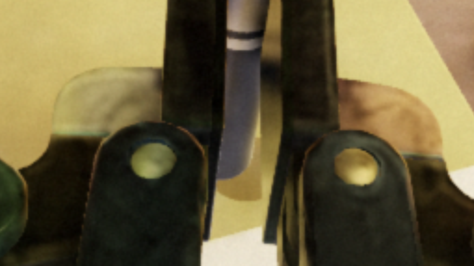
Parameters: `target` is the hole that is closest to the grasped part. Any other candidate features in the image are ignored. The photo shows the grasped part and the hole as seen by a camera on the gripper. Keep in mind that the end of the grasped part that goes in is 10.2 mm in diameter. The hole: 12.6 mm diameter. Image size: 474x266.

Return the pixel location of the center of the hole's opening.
(243, 167)
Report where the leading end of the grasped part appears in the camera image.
(218, 154)
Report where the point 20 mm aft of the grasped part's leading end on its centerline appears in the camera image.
(231, 69)
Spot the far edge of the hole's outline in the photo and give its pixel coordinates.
(250, 134)
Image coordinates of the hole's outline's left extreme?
(204, 158)
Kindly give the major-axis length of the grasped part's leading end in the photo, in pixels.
68
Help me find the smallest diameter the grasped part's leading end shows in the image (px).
54
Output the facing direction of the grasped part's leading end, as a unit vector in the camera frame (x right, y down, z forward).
[-0.15, 0.70, 0.70]
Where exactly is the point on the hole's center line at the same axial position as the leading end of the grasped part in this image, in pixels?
(250, 138)
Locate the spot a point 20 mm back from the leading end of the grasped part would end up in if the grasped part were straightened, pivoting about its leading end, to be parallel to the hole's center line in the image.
(234, 73)
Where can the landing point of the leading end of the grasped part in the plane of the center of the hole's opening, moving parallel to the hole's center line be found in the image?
(212, 183)
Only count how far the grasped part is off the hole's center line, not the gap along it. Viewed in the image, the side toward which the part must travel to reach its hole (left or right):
Right
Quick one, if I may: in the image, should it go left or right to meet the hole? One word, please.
right
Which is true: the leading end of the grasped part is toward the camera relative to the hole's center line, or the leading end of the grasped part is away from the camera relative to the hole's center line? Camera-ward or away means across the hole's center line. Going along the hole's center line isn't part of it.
toward
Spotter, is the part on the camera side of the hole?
Yes
